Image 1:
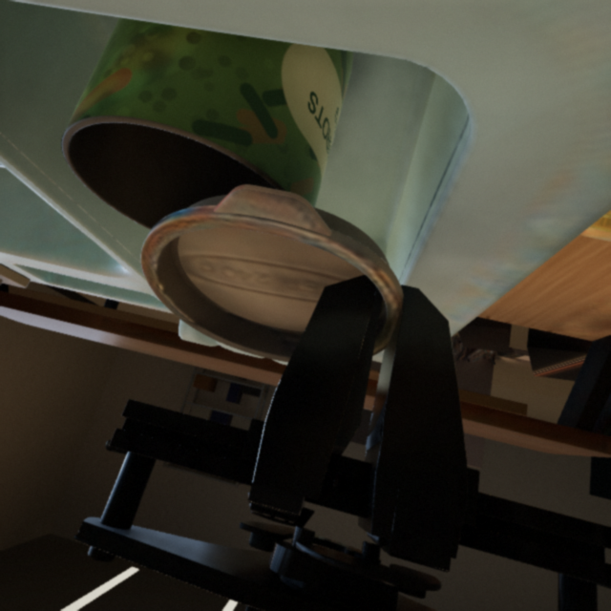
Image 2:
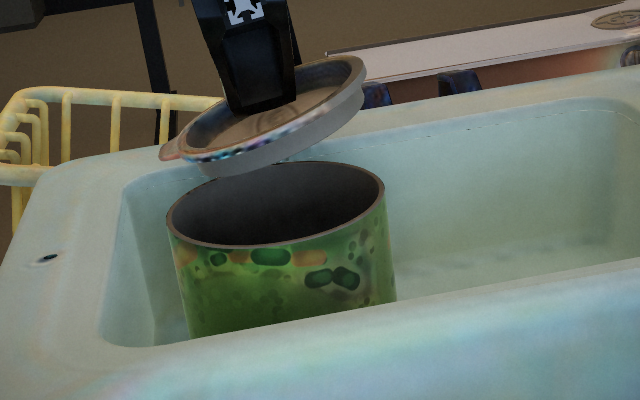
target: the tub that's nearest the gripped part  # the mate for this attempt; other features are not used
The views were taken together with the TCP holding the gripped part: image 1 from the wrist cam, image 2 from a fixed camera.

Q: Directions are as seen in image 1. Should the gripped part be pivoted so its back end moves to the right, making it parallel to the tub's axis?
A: Yes

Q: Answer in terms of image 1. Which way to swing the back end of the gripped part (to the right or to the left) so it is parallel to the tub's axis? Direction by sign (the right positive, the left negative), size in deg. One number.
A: 3

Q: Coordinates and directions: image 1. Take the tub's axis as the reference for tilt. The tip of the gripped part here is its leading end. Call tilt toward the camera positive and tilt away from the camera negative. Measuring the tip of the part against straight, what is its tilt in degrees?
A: -15°

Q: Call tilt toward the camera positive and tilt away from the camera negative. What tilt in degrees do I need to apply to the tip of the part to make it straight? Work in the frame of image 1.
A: +15°
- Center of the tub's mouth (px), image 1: [191, 205]
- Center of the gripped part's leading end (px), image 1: [279, 274]
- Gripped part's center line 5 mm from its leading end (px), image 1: [274, 289]
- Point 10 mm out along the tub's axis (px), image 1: [178, 239]
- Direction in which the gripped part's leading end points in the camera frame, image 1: [0.21, -0.83, 0.52]
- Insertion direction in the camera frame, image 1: [0.24, -0.93, 0.27]
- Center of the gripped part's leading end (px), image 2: [279, 131]
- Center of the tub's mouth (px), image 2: [275, 199]
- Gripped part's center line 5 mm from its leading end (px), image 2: [272, 117]
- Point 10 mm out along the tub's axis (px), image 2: [269, 166]
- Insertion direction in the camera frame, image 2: [0.13, 0.92, 0.37]
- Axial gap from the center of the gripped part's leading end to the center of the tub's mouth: 11 mm
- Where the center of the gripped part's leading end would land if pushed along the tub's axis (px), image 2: [284, 166]
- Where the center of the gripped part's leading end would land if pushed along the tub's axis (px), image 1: [290, 234]
